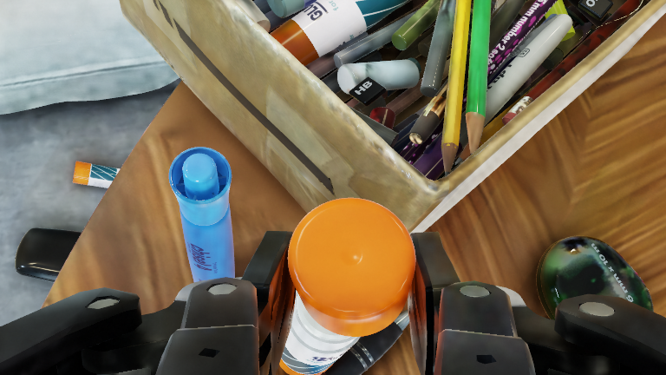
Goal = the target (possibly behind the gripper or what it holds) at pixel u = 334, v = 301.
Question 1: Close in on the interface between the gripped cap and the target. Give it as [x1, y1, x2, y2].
[250, 180, 430, 360]
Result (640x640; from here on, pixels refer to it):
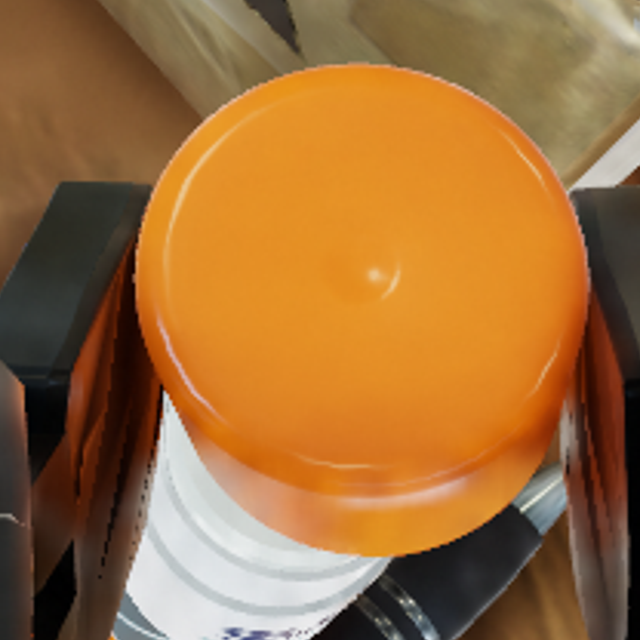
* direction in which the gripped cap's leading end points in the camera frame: [0.03, 0.37, 0.93]
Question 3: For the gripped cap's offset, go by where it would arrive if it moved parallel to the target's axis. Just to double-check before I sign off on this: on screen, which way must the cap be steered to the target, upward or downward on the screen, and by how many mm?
Upward, 2.3 mm
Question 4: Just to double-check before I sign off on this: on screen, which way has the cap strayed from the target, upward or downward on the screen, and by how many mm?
Downward, 2.3 mm
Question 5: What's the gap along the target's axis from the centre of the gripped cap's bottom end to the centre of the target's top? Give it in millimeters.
Hard to tell when looking along the axis: roughly 29 to 48 mm. A look from the side would help.
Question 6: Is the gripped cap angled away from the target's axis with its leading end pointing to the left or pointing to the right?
right
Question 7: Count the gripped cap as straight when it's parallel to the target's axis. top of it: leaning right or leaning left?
left
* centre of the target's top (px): (299, 431)
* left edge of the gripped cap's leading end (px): (172, 361)
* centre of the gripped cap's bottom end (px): (368, 361)
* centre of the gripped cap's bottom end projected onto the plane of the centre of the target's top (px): (297, 458)
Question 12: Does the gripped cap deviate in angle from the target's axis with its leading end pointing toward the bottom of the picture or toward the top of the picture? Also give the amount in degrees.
up, 1 degree
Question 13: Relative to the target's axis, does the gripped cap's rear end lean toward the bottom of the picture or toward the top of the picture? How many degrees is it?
down, 1 degree
